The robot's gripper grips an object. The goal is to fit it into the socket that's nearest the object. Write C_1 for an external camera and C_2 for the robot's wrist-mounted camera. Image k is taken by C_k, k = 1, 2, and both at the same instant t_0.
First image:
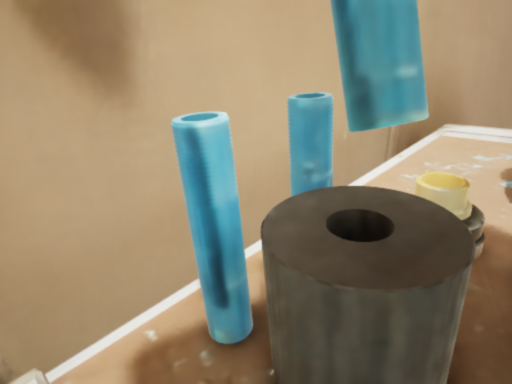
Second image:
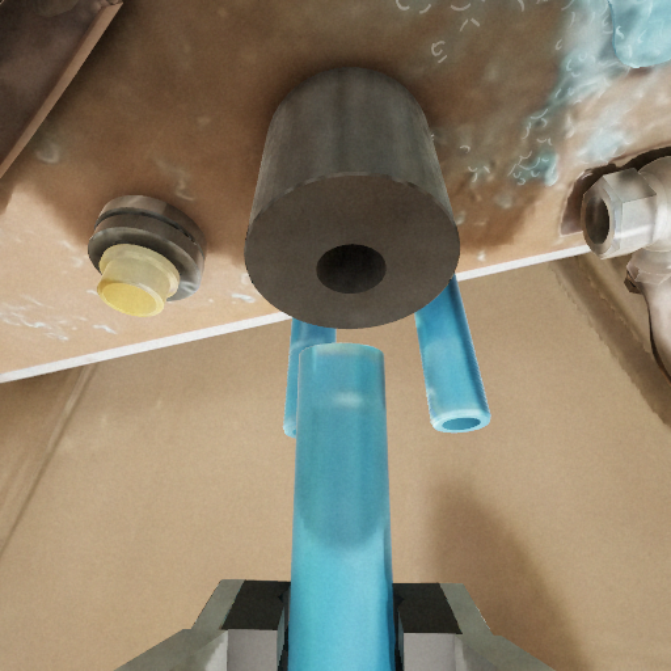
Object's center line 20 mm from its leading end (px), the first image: [378, 53]
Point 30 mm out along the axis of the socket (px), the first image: [363, 138]
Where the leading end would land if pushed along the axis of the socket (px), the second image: [340, 258]
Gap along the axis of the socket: 34.3 mm
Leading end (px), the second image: [341, 354]
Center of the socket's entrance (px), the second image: [351, 270]
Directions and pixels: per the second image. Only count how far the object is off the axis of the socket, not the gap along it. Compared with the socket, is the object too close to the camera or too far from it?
Too close
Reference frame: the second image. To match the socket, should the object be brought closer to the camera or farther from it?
Farther
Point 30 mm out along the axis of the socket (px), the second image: [353, 351]
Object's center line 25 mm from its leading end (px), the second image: [341, 458]
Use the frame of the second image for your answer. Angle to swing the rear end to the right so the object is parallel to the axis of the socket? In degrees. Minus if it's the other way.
1
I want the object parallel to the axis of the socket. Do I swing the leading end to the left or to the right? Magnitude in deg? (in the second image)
1° left
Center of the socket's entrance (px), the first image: [359, 224]
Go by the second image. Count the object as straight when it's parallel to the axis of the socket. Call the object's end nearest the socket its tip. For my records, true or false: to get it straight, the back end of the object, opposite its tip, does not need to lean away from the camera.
True
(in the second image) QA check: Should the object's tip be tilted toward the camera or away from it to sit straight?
The tip should be tilted 15° away from the camera.
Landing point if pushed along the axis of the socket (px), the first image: [379, 228]
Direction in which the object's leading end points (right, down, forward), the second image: [0.01, -0.95, 0.31]
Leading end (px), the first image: [387, 125]
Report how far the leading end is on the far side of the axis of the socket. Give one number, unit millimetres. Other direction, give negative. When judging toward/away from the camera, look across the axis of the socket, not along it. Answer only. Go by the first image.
-1.7
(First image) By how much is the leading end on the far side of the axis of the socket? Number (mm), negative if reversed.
-1.7
